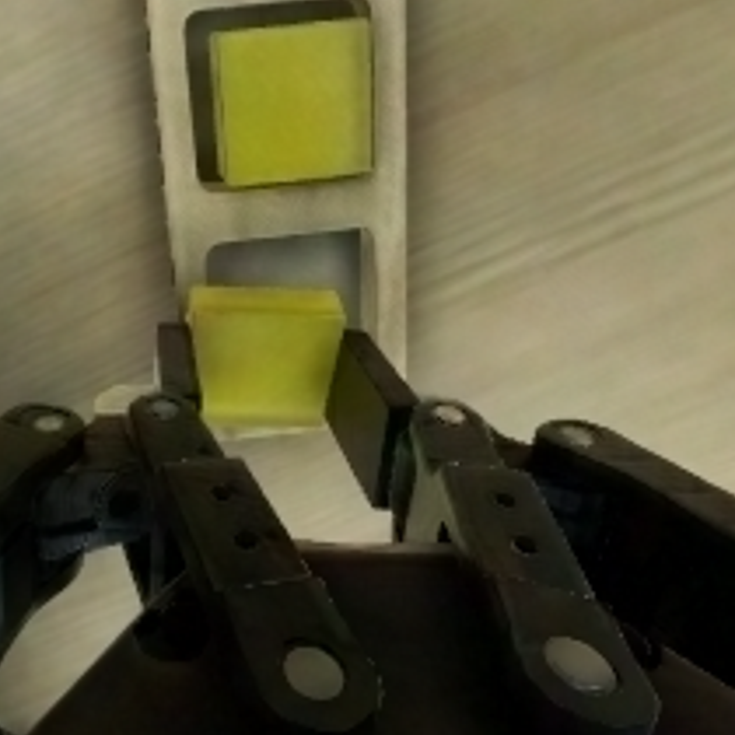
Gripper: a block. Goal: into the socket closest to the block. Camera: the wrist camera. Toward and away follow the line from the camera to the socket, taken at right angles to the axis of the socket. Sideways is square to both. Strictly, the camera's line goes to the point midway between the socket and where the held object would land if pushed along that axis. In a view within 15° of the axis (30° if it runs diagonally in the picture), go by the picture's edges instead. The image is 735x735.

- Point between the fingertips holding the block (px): (255, 365)
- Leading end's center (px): (254, 344)
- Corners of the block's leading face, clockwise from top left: (189, 283), (336, 289), (312, 399), (178, 394)
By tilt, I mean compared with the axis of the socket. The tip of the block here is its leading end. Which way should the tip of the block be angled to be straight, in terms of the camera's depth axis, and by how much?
Away from the camera, 12.7°
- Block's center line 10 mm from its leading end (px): (260, 372)
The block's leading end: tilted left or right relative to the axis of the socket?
Right
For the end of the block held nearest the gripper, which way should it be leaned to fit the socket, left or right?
right
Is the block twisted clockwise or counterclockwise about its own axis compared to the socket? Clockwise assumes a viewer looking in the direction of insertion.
Clockwise
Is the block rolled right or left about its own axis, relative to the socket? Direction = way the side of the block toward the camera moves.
Right
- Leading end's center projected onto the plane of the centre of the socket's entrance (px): (250, 336)
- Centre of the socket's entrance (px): (293, 316)
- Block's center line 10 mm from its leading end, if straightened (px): (261, 362)
